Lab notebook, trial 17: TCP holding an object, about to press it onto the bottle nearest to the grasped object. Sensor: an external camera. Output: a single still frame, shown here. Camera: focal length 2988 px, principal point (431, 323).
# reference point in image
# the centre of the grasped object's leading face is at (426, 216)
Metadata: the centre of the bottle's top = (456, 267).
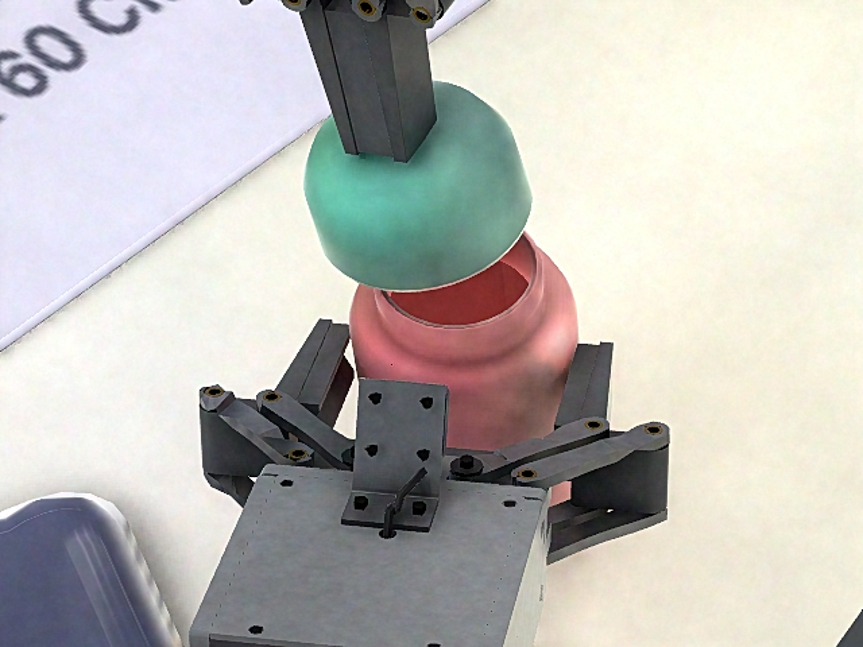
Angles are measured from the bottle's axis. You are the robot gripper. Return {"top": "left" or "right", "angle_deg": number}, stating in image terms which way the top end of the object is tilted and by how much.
{"top": "left", "angle_deg": 8}
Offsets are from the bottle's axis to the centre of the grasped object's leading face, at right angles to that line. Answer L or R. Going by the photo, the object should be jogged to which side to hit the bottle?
R
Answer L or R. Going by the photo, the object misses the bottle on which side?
L
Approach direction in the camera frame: [0.08, 0.63, 0.77]
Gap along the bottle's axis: 10.4 mm
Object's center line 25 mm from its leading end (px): (408, 163)
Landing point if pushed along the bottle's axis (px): (428, 237)
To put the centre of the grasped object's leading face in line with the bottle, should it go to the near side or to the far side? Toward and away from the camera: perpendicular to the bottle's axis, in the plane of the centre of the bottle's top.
Near side
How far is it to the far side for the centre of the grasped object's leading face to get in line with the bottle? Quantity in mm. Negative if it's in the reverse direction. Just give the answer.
-14.7
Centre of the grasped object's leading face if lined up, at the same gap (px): (454, 246)
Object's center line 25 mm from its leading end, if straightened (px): (419, 166)
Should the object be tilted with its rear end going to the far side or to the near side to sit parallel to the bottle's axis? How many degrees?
Near side, 5 degrees
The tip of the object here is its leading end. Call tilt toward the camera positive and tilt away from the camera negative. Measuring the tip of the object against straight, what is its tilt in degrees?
+5°
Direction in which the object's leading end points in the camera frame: [0.23, 0.67, 0.70]
